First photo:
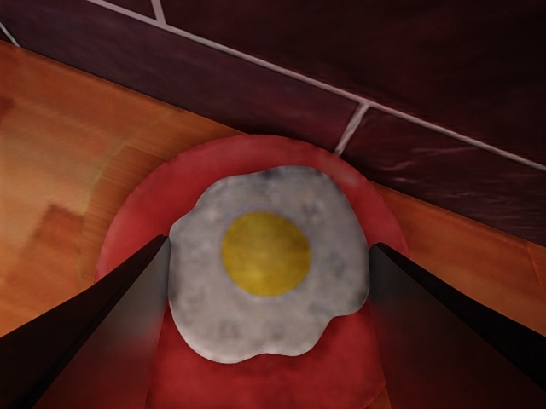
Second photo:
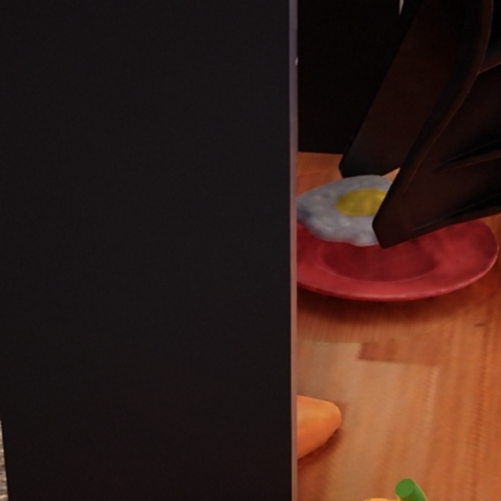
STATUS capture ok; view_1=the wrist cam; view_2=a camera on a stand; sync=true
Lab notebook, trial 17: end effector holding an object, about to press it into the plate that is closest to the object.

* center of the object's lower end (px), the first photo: [266, 258]
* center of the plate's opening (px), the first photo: [262, 281]
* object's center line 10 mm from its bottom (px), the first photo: [268, 250]
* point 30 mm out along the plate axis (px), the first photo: [267, 269]
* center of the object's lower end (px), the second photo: [365, 217]
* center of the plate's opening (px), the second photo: [378, 240]
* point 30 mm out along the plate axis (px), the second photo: [379, 171]
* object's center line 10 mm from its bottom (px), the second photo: [363, 194]
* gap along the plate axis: 1.05 cm
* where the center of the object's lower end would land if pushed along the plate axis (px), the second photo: [364, 240]
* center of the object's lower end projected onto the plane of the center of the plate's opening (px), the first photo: [264, 263]
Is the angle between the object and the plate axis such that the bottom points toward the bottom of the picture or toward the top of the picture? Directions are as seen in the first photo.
down
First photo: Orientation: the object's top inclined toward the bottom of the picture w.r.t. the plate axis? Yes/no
no
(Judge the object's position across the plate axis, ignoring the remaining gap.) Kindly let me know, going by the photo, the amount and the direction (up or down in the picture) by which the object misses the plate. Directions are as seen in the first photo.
Up, 5.4 mm
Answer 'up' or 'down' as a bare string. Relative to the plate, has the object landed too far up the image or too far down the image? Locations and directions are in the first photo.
up
